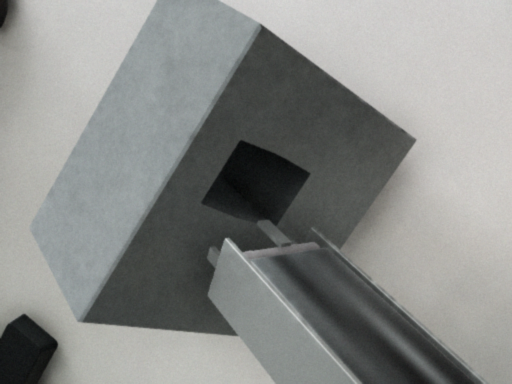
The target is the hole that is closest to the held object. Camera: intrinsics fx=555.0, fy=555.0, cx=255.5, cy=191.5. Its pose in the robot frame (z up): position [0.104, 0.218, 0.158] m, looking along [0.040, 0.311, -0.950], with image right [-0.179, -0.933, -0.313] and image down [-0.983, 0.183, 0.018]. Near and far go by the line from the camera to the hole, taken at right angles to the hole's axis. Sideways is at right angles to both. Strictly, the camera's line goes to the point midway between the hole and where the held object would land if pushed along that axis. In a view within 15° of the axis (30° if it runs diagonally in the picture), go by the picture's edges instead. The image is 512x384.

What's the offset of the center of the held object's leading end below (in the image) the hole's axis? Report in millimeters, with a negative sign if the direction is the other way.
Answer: 9.0
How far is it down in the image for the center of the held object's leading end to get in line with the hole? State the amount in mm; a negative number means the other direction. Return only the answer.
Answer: -9.0
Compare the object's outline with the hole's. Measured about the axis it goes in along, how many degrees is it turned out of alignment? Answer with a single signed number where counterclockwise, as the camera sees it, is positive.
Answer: +21 degrees
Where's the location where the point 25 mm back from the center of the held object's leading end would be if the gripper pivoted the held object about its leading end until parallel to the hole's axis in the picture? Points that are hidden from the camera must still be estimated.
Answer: [340, 341]
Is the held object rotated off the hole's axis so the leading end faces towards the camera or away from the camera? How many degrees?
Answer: 0 degrees
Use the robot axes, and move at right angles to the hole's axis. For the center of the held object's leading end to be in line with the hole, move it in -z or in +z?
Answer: -z
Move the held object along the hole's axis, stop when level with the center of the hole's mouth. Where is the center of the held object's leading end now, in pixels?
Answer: [228, 224]
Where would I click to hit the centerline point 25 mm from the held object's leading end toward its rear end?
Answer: [339, 341]
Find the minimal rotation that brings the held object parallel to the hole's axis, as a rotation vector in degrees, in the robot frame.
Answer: [0, 0, 0]
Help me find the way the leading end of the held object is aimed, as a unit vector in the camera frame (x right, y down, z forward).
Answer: [-0.55, -0.51, 0.66]
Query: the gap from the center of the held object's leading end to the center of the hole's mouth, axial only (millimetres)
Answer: 7.5 mm
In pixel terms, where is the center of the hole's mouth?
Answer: [259, 187]
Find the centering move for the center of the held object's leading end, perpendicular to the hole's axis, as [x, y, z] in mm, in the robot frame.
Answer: [5.8, -6.8, -1.4]
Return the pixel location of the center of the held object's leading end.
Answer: [250, 246]
